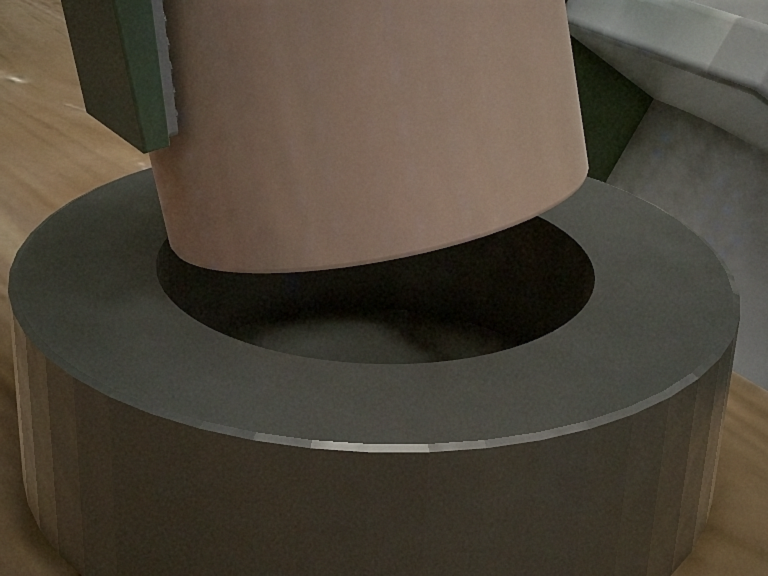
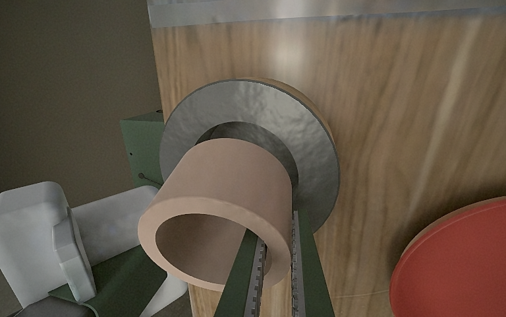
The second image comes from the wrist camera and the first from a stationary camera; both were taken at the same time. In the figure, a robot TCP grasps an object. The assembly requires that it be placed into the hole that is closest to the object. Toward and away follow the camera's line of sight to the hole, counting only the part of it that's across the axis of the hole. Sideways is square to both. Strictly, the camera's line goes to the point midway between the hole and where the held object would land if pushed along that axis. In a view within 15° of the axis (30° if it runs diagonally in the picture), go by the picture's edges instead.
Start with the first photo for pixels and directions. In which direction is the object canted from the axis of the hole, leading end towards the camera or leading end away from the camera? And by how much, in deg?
towards, 8°
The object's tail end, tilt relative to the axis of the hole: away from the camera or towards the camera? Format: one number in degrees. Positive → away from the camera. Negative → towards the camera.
8
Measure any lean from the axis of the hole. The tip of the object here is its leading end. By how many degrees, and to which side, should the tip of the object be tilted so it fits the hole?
12° to the left
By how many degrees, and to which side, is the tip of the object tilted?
12° to the right
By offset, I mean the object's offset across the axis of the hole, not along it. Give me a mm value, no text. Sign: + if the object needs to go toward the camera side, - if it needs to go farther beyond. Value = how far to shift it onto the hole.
3.7
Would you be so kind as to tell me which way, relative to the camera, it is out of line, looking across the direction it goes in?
Away from the camera
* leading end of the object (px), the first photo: (378, 202)
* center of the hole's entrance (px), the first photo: (376, 260)
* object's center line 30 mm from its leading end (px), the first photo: (348, 44)
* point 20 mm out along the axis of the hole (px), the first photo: (379, 160)
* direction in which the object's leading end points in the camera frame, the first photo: [0.18, 0.94, 0.30]
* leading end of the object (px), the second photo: (233, 187)
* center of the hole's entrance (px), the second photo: (241, 177)
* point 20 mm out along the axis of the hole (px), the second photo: (231, 191)
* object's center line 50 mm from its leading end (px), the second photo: (212, 254)
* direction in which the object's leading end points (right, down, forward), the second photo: [0.14, -0.57, 0.81]
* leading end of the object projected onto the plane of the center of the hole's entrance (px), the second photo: (238, 181)
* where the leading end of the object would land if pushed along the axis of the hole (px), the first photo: (376, 252)
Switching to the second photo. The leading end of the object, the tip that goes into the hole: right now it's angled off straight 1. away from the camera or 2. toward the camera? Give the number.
2
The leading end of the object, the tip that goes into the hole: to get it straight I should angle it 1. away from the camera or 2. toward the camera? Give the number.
1
